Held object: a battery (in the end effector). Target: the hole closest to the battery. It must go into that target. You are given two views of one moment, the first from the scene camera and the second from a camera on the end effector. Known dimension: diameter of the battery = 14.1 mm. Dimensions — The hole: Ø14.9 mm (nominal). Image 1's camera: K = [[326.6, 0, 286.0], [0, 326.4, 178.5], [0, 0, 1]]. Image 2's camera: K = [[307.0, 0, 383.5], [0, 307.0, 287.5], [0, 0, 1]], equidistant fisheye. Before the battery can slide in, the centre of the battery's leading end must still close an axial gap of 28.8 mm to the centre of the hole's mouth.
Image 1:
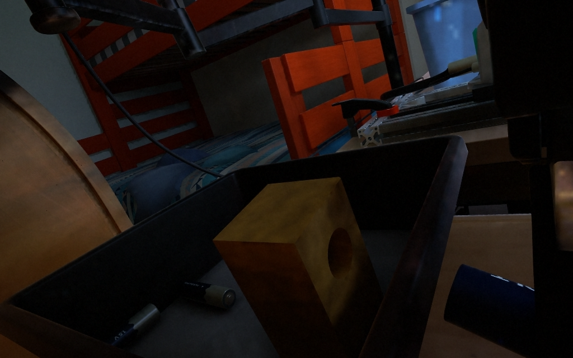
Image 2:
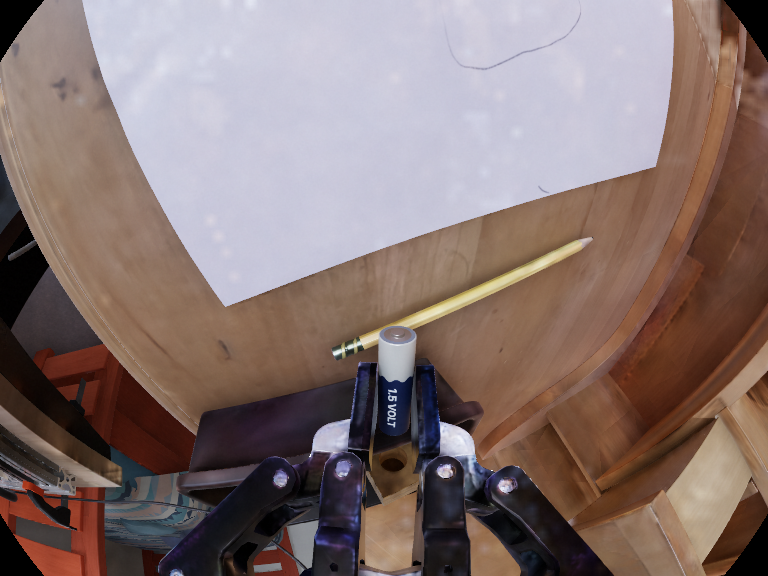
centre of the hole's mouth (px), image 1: (340,253)
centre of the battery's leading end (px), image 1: (452,291)
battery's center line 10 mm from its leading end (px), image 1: (501,311)
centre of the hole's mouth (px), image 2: (393,458)
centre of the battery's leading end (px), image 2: (393,425)
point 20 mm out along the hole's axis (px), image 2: (394,446)
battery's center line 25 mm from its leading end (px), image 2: (395,384)
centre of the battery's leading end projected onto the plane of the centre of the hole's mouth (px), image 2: (392,445)
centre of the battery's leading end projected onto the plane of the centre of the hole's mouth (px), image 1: (344,279)
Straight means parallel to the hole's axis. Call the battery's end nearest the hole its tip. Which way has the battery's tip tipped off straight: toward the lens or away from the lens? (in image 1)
Toward the lens, by 5.2°.
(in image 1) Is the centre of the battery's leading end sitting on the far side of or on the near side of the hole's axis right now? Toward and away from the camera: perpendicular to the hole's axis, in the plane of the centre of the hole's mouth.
far side
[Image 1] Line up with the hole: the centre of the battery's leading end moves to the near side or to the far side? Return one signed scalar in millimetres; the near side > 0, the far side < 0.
+2.6
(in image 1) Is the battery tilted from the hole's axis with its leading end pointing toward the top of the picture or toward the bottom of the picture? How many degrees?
17.9 deg up
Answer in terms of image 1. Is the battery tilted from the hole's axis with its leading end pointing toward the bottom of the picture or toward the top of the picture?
up
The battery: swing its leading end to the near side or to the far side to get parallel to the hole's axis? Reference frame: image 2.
far side
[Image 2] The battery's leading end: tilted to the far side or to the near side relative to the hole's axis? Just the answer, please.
near side
